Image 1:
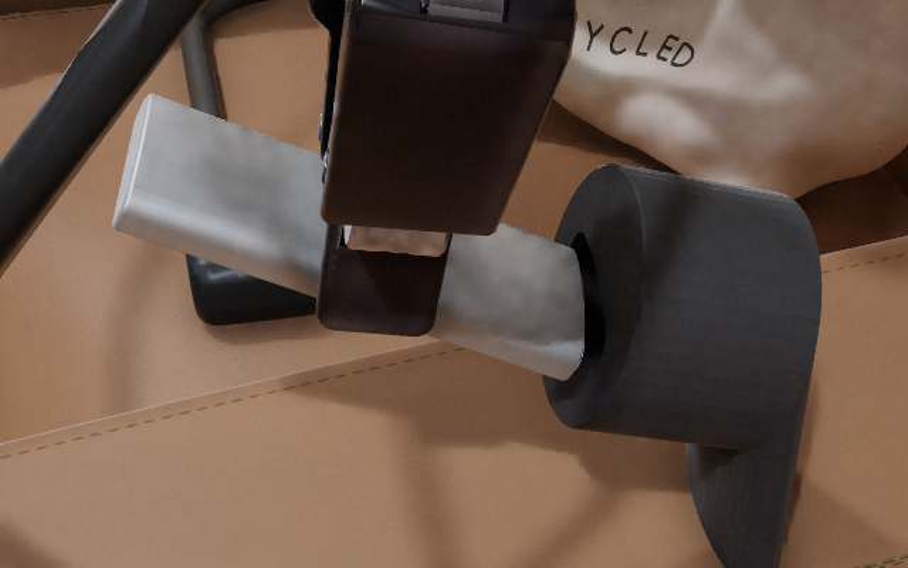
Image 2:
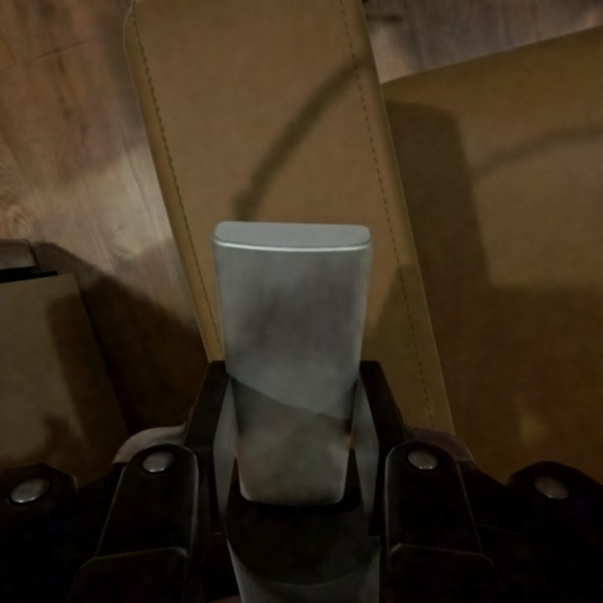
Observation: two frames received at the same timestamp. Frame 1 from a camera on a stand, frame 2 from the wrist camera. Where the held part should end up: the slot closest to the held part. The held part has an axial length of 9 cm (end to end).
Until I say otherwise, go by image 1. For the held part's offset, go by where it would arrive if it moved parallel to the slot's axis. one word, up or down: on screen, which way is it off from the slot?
down

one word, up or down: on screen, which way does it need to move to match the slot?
up

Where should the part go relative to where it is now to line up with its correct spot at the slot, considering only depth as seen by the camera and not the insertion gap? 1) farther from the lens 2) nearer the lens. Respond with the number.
1

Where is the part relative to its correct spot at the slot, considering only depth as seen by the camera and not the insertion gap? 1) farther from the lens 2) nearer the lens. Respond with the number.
2

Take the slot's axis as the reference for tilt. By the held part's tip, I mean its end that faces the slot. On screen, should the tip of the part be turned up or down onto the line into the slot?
up

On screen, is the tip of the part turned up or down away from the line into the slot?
down

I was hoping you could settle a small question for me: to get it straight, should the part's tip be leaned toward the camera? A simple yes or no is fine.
Yes

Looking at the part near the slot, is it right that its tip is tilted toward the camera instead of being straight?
No

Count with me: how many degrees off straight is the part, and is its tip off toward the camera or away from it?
2 degrees, away from the camera.
